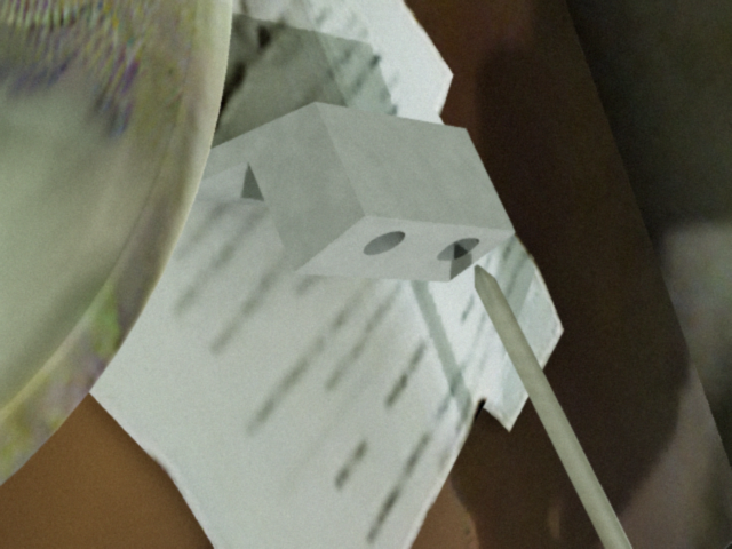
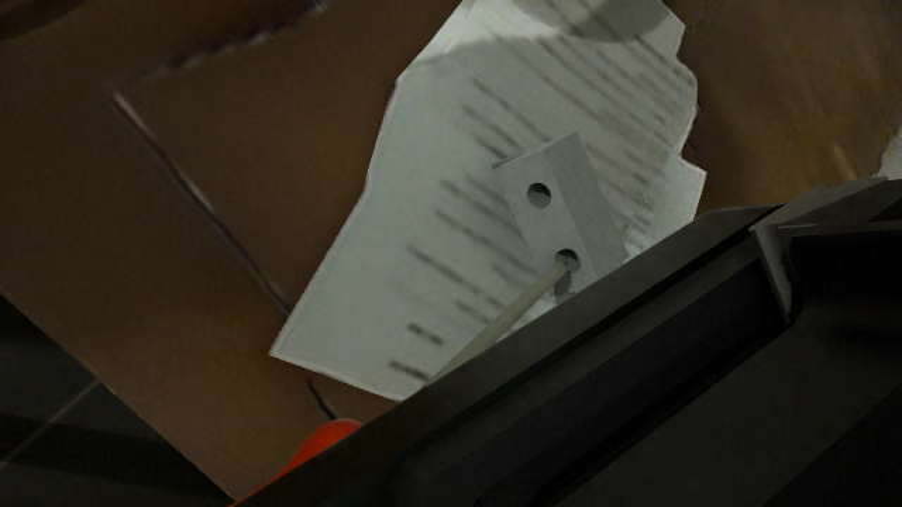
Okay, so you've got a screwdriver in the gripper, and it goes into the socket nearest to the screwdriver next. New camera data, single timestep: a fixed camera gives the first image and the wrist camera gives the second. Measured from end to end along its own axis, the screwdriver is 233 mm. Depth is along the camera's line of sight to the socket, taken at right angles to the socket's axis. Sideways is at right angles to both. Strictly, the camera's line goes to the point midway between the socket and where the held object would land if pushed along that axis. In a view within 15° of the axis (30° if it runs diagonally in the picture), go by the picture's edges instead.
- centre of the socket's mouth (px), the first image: (458, 249)
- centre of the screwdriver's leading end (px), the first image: (476, 265)
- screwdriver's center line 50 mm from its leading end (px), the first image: (565, 442)
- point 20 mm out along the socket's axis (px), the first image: (489, 318)
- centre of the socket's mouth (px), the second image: (567, 261)
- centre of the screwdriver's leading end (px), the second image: (566, 262)
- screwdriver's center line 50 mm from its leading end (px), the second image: (506, 320)
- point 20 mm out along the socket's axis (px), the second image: (545, 281)
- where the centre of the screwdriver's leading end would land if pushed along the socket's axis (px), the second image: (573, 255)
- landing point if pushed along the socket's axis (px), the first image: (464, 240)
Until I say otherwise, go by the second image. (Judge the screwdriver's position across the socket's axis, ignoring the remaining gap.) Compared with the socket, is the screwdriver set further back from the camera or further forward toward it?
Further forward
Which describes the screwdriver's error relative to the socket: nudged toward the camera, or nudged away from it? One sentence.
It's nudged toward the camera.
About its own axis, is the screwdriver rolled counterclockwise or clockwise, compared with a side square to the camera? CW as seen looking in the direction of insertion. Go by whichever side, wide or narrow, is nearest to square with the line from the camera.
clockwise
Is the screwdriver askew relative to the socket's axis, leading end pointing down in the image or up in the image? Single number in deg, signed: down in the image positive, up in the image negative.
-1
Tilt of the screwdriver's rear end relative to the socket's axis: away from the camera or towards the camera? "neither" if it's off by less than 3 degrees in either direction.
neither
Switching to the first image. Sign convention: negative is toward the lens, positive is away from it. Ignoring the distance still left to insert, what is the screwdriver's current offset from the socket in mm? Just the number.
-4
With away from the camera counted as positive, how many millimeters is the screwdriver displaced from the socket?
-4 mm
